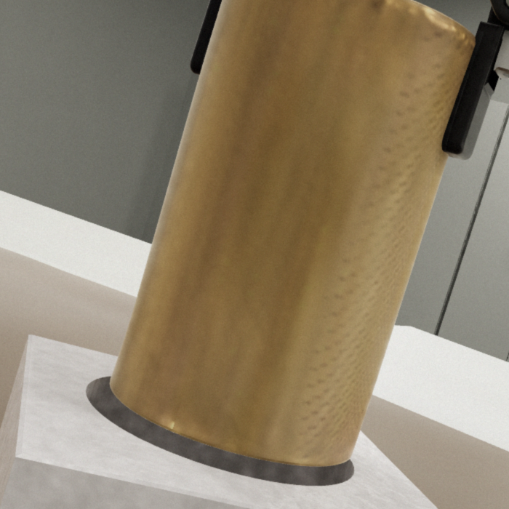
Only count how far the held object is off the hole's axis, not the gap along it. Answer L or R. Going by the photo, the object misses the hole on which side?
R
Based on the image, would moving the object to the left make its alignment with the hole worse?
No
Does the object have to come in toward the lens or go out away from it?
in
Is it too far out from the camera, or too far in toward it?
Too far out from the camera, 8.0 mm.
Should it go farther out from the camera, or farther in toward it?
Farther in toward the camera, 8.0 mm.
